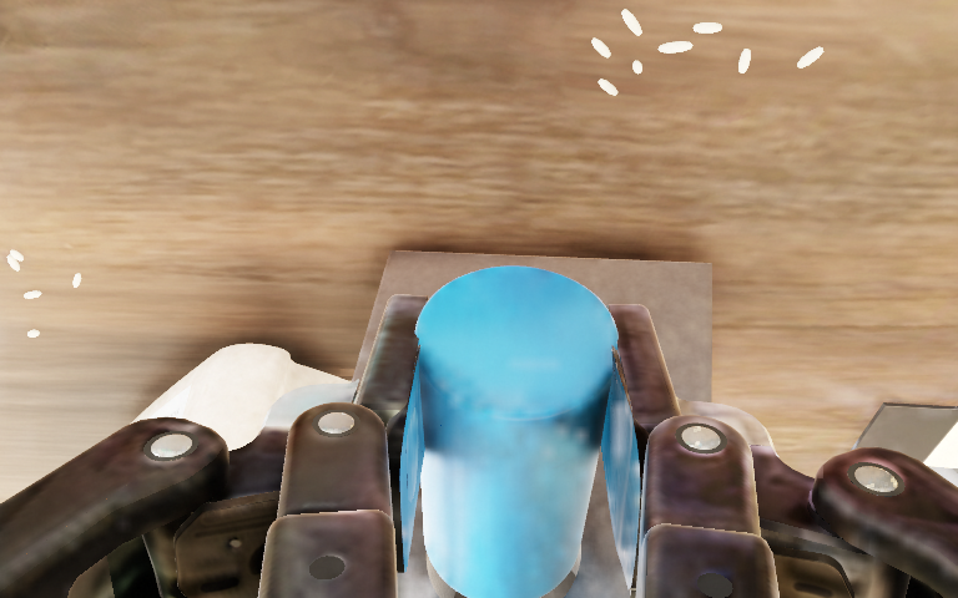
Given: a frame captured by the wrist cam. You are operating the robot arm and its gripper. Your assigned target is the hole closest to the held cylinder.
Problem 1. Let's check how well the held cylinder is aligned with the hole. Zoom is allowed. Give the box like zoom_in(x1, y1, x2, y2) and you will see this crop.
zoom_in(380, 228, 750, 598)
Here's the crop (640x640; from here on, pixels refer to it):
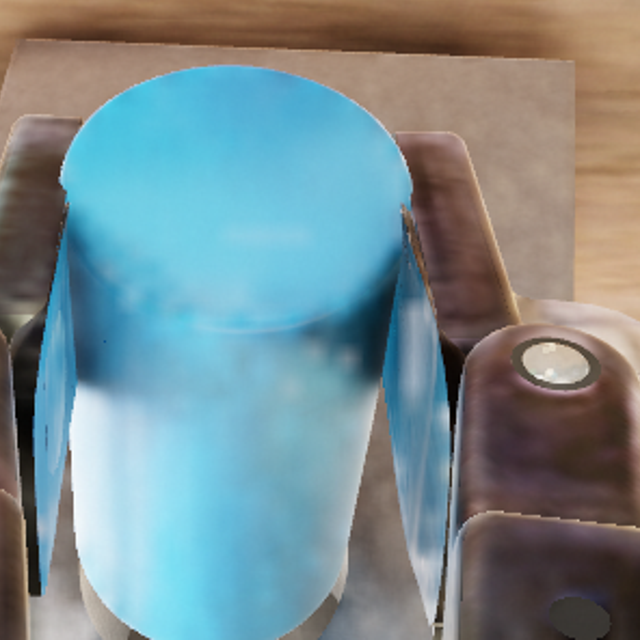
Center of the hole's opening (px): (212, 556)
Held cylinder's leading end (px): (211, 527)
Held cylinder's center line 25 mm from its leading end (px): (221, 404)
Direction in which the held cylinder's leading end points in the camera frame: [-0.02, 0.69, 0.73]
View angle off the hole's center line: 24°
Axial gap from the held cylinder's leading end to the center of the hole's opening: 12 mm
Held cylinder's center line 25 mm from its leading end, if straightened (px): (185, 422)
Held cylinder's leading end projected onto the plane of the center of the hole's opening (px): (221, 571)
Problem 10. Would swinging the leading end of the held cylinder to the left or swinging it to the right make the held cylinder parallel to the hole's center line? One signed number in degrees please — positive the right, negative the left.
9
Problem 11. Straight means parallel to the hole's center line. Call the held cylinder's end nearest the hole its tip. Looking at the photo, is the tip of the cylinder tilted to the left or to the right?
To the left.
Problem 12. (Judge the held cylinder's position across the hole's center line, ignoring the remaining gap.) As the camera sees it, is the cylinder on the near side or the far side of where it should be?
the near side
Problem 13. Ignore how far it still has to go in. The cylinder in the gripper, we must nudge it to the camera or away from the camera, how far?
Away from the camera, 2 mm.
